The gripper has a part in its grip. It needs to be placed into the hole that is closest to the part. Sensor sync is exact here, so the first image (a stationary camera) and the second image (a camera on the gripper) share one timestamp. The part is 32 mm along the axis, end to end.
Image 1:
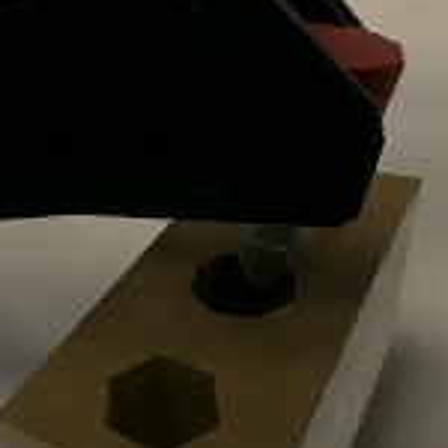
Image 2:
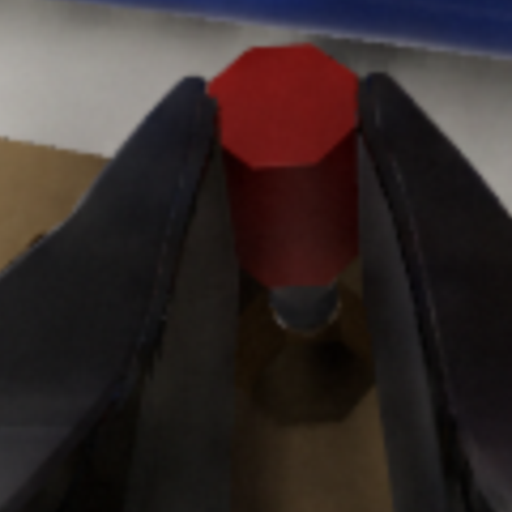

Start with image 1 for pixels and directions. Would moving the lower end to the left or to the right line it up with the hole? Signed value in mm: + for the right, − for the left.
-1.8

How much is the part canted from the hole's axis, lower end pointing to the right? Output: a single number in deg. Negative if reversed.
-13

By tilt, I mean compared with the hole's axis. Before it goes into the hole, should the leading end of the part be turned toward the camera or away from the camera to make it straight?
toward

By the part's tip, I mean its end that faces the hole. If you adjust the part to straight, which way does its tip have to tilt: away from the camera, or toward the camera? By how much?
Toward the camera, 2 degrees

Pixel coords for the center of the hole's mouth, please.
(242, 283)

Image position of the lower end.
(256, 280)

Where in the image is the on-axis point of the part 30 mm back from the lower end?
(332, 57)

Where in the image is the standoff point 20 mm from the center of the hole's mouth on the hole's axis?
(240, 148)

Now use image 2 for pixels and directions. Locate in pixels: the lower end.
(308, 325)

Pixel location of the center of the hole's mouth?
(307, 348)

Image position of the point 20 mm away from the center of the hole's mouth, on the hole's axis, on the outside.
(293, 269)

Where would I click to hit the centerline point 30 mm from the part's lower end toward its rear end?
(283, 114)

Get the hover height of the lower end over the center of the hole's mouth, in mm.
0.8 mm

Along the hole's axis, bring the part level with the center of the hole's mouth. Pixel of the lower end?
(308, 328)

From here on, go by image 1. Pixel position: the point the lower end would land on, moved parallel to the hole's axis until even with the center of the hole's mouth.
(256, 285)

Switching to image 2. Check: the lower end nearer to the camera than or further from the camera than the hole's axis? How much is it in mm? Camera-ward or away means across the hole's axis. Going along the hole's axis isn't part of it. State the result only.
further, 1.8 mm

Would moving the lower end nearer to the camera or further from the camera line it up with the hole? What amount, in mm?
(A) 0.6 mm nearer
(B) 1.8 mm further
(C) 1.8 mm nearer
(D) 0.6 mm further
C
